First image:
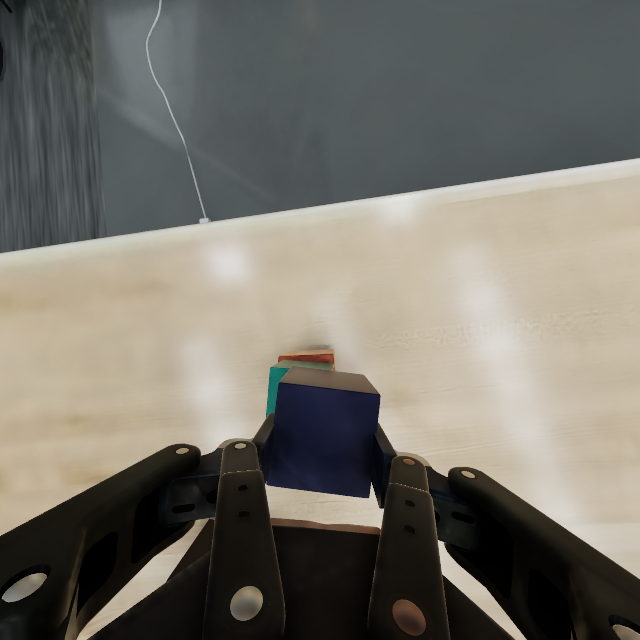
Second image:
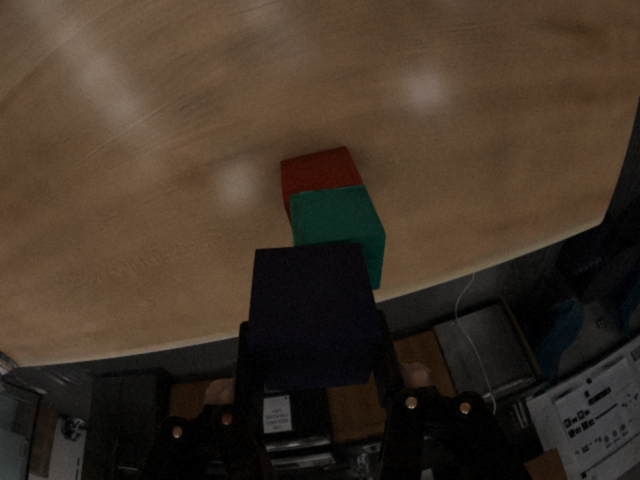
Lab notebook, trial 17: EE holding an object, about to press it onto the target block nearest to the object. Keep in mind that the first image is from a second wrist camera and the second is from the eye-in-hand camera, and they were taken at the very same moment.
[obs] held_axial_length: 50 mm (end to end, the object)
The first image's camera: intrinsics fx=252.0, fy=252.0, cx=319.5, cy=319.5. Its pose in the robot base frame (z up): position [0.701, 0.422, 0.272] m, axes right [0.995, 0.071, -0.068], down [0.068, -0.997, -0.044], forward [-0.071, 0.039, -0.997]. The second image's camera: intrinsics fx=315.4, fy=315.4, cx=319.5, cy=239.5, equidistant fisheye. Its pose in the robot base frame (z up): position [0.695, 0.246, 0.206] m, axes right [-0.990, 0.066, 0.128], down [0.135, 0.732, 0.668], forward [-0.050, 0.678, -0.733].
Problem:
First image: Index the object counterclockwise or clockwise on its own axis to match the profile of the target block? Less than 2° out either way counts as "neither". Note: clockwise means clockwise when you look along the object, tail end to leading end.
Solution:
Counterclockwise
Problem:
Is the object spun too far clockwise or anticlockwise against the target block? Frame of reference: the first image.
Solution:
clockwise
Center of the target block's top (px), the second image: [341, 270]
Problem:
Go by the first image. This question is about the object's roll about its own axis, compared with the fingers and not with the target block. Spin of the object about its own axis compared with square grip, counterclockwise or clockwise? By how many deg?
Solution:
2° clockwise
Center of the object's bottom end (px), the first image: [323, 406]
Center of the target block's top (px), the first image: [299, 401]
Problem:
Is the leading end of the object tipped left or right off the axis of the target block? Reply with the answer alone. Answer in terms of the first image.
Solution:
Left
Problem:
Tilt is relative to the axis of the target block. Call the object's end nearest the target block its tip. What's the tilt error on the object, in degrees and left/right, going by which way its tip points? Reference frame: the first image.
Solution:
3° left
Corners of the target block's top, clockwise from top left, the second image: [293, 246], [386, 233], [380, 289], [302, 301]
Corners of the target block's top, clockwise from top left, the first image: [269, 366], [334, 371], [330, 437], [264, 430]
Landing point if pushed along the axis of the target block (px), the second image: [309, 274]
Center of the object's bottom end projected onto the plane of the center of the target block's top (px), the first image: [323, 404]
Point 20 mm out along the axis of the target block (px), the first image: [294, 410]
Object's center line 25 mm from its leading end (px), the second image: [312, 320]
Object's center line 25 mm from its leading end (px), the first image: [323, 420]
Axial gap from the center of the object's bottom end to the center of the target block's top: 0.40 cm
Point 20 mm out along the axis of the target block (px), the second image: [348, 300]
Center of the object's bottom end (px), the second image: [310, 280]
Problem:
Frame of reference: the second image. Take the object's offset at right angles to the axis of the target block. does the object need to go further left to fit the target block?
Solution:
no
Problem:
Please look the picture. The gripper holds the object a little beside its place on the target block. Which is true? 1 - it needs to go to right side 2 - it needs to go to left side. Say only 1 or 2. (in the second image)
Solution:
1
